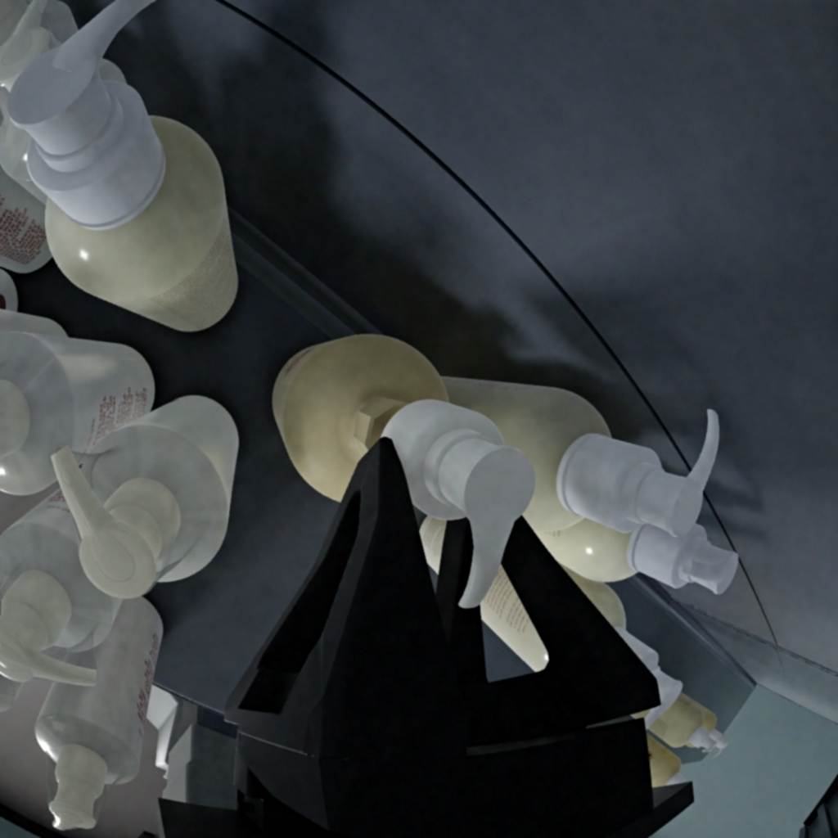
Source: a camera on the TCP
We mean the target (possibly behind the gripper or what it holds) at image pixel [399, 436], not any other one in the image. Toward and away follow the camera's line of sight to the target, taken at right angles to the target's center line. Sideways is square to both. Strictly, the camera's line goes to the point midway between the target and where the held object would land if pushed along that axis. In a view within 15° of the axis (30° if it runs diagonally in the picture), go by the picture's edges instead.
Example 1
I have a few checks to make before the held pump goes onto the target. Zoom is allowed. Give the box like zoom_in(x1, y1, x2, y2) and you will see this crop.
zoom_in(330, 330, 580, 580)
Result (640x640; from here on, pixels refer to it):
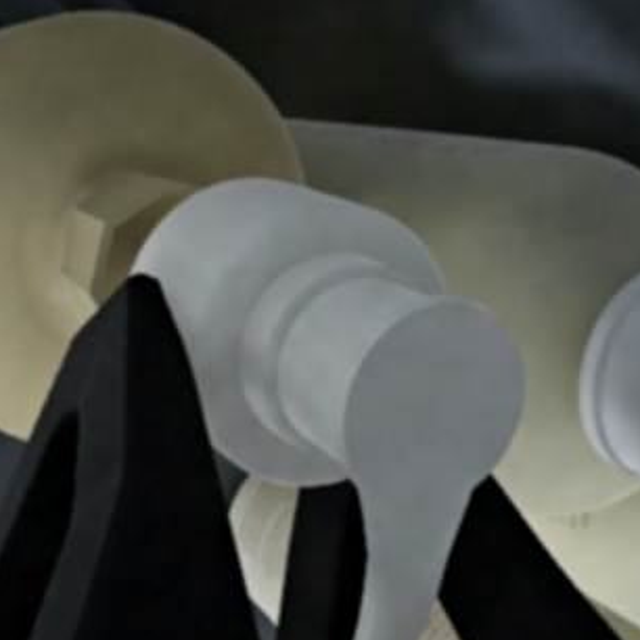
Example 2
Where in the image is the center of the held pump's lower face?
x=249, y=306
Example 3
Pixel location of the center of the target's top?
x=178, y=273
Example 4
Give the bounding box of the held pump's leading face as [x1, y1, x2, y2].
[124, 177, 362, 429]
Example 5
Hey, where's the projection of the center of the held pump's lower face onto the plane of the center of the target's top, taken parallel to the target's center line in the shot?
x=190, y=277
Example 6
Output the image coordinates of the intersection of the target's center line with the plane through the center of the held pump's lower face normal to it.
x=235, y=301
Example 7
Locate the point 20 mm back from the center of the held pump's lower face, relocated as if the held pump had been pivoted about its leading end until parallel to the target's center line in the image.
x=330, y=347
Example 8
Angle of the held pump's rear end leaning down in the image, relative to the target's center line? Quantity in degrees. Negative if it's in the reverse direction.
0.9
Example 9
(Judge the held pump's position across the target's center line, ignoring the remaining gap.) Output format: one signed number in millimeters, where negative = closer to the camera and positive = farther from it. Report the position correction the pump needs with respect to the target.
-1.8
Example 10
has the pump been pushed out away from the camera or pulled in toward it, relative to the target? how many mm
pushed out away from the camera, 1.8 mm
